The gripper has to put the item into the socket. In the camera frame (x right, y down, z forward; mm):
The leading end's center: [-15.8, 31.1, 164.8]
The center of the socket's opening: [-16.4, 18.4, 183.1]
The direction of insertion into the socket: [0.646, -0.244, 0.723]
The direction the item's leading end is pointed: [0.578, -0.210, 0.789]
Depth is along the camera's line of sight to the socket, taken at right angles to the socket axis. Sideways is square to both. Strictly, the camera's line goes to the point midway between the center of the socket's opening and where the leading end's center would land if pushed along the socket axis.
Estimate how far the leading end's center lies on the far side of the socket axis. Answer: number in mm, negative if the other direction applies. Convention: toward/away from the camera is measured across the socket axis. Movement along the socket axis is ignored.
-8.2
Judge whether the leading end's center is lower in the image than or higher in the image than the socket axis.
lower
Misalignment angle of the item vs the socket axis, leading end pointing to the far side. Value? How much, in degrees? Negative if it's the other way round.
6
